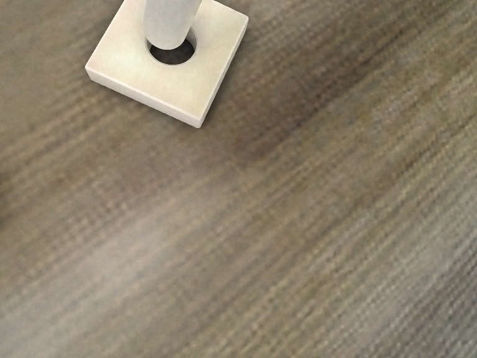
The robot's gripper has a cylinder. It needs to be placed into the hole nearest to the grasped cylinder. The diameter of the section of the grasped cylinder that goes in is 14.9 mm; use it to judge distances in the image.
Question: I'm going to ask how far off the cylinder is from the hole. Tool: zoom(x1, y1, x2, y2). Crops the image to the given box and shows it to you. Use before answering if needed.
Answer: zoom(100, 0, 220, 120)
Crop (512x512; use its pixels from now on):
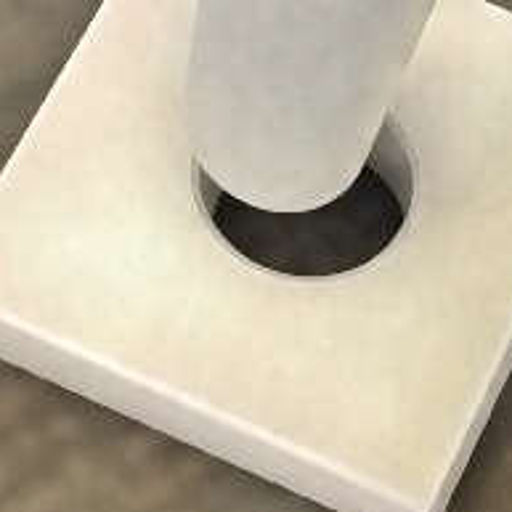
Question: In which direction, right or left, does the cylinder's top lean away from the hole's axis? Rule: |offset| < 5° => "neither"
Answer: Right
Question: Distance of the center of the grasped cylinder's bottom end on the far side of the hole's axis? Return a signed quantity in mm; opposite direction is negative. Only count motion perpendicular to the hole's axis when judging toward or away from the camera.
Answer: 2.0
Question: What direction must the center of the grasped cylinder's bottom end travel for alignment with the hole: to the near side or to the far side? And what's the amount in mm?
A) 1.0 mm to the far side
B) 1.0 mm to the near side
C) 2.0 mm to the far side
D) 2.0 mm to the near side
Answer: D
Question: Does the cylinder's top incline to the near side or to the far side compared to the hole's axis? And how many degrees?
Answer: Near side, 11°
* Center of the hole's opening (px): [307, 178]
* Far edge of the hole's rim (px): [300, 84]
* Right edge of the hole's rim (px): [412, 176]
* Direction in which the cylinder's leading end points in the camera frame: [-0.31, 0.01, 0.95]
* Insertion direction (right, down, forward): [-0.14, 0.20, 0.97]
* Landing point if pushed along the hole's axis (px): [280, 156]
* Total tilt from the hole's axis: 14°
